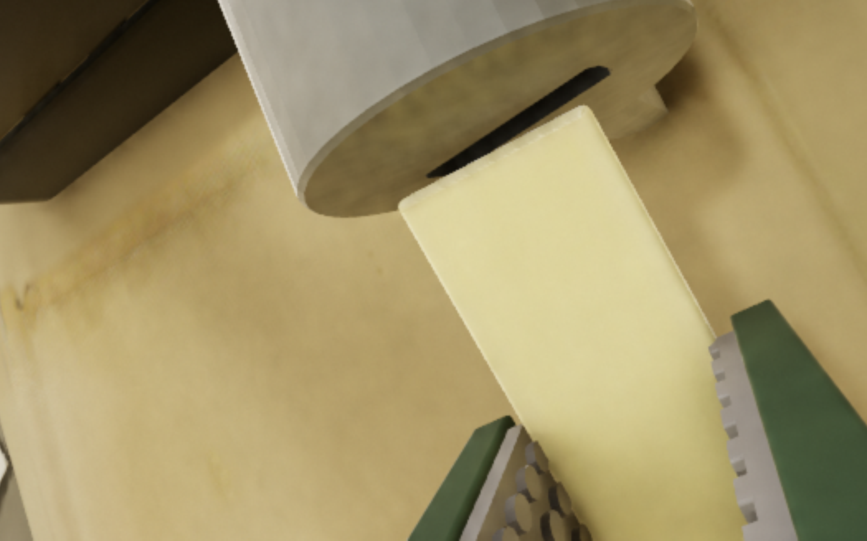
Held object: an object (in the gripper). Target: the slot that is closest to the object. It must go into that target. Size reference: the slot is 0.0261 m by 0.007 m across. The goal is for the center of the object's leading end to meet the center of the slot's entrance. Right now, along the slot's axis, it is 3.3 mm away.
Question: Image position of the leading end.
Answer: [489, 152]

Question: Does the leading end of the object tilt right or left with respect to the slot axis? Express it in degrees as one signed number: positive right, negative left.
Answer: -3

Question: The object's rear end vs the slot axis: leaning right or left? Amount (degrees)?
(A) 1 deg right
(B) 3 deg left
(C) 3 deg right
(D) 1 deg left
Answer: C

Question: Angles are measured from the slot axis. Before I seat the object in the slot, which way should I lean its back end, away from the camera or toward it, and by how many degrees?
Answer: Toward the camera, by 15 degrees.

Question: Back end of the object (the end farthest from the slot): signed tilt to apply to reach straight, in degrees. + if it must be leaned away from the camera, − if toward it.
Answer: -15°

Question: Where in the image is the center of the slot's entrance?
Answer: [516, 126]

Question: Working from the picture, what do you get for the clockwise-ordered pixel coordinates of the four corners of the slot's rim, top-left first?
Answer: [419, 179], [593, 64], [617, 70], [455, 175]

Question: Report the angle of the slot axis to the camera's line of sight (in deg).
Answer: 75 deg

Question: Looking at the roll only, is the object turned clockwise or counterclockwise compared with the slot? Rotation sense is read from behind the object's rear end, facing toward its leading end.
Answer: Clockwise

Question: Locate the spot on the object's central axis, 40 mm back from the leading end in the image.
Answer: [670, 473]

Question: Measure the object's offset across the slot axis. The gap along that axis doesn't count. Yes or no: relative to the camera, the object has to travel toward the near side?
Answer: No

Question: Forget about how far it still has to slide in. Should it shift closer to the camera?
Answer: No
